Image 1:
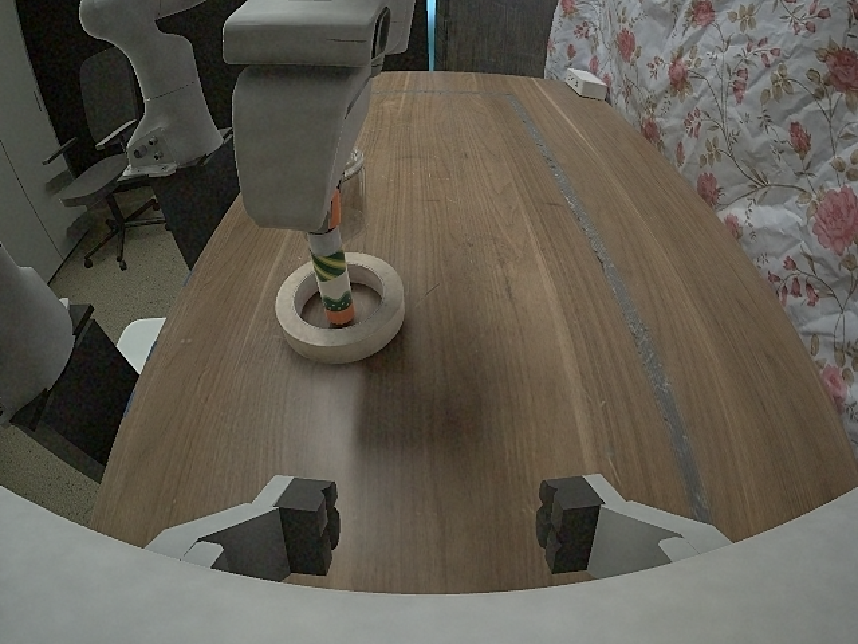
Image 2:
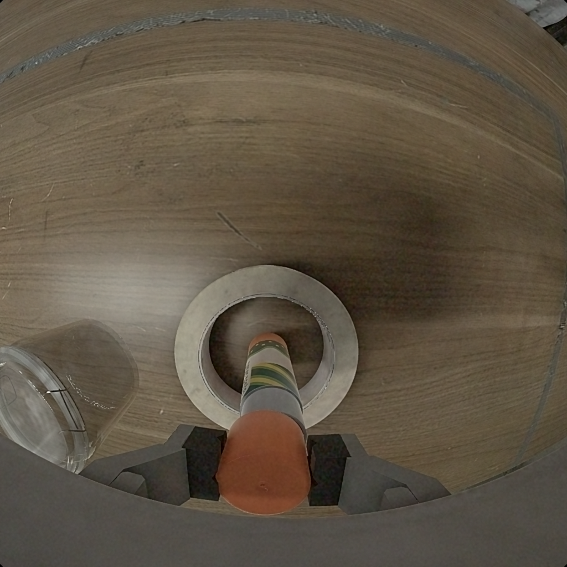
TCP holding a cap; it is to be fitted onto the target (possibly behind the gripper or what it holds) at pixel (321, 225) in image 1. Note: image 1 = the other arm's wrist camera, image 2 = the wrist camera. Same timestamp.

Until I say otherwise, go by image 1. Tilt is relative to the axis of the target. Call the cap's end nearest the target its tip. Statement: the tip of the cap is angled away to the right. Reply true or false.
false
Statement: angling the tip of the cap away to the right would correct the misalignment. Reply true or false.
true
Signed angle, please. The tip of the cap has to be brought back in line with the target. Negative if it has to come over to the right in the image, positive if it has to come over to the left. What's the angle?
-6°
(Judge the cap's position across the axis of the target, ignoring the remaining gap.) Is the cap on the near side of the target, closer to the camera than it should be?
No
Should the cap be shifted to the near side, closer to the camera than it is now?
Yes
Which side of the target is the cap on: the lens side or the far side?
the far side
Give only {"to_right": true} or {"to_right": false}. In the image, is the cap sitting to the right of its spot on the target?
{"to_right": true}
